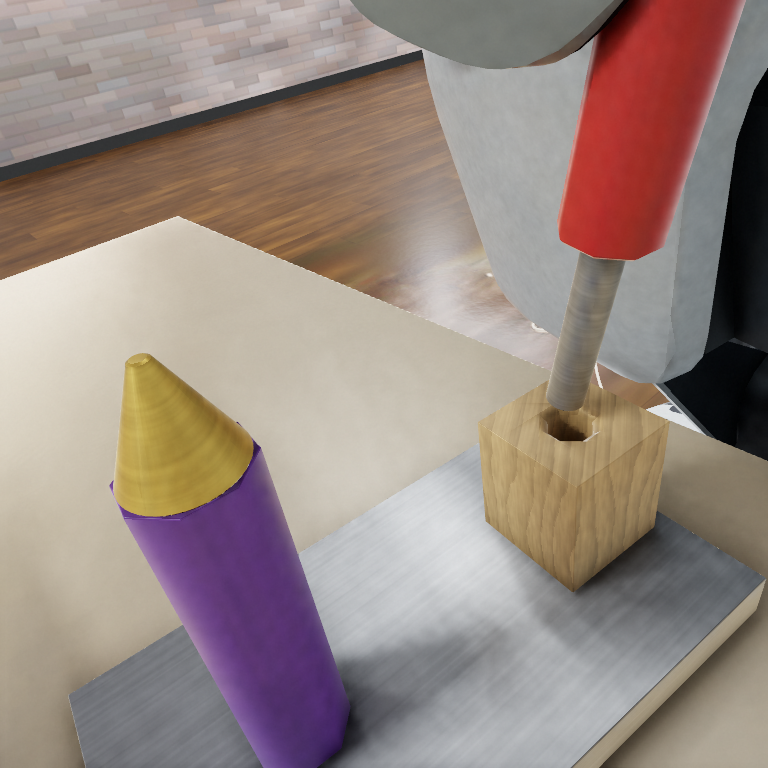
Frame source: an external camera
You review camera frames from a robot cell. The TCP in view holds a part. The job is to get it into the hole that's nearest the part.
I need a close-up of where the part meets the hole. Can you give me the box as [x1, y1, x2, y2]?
[450, 280, 680, 510]
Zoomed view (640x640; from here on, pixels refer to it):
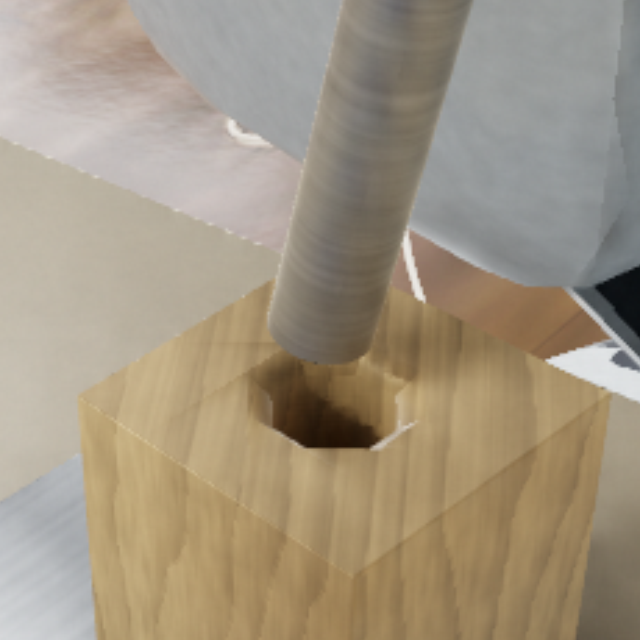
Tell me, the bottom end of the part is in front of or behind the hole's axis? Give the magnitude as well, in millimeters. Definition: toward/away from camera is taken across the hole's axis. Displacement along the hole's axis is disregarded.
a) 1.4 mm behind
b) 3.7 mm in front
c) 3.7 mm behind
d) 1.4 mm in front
a
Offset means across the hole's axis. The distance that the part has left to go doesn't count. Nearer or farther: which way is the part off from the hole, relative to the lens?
Farther
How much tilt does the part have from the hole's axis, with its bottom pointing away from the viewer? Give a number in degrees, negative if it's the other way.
4
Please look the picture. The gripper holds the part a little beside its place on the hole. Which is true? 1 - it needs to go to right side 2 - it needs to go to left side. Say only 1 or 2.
1
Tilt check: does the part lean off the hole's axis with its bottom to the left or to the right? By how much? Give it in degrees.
10° left
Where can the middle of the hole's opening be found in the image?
[334, 393]
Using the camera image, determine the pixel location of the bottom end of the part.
[318, 334]
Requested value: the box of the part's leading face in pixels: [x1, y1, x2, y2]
[265, 300, 372, 370]
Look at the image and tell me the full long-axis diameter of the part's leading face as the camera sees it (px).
108
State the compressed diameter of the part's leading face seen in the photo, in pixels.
67
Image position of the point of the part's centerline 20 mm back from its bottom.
[372, 132]
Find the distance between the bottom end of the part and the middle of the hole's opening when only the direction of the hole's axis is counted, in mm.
5.0
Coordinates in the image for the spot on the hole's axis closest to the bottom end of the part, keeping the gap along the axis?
[336, 345]
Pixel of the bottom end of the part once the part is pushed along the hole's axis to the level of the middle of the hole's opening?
[317, 382]
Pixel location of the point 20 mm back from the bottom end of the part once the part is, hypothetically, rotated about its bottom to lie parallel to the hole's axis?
[323, 120]
